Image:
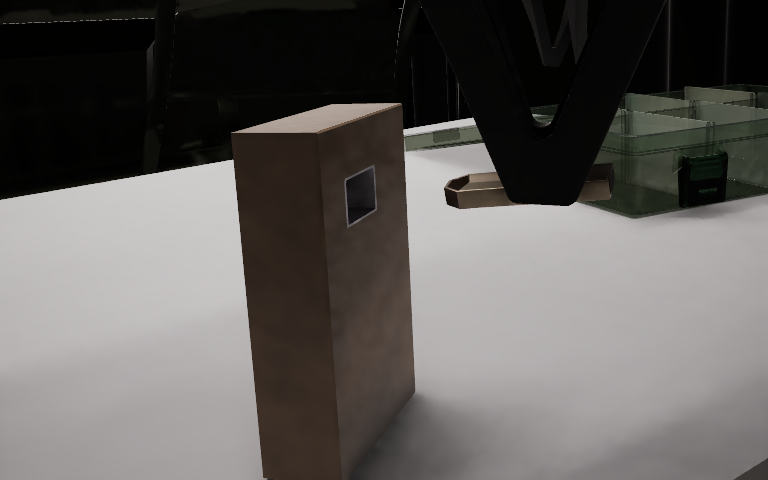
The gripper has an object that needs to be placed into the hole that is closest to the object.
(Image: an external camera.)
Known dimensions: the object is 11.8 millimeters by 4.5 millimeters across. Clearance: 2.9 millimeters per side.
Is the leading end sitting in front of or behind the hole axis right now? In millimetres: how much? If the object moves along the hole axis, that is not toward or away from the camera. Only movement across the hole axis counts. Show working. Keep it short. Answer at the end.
Leading end at (447, 192), hole at (361, 195)
Gap along the axis ≈ 19.6 mm
Pushed straight in, it lands at (369, 190)
Its miss has a component of 8.0 px away from the viewer
Scale that way ≈ 1.52 px/mm
Offset = 8.0 / 1.52 = 5.3 mm
So: 5.3 mm behind

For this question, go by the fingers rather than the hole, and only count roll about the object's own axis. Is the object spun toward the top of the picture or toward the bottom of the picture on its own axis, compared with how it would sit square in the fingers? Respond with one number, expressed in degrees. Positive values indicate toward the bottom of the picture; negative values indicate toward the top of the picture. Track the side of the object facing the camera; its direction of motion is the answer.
+8

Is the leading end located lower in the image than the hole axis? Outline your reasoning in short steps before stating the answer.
Leading end at (447, 192), hole at (361, 195)
Gap along the axis ≈ 19.6 mm
Pushed straight in, it lands at (369, 190)
Its miss has a component of 4.6 px toward the top of the picture
Scale that way ≈ 4.19 px/mm
Offset = 4.6 / 4.19 = 1.1 mm
So: no

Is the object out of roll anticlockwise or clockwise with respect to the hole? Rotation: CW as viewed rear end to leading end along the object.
anticlockwise

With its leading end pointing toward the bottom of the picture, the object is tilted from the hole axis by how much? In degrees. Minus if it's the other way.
+5

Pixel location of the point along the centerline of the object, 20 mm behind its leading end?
(532, 186)

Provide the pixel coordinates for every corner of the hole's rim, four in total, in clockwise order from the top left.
(345, 180), (373, 167), (375, 208), (348, 225)

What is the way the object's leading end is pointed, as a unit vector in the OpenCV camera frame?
[-0.93, 0.05, 0.35]
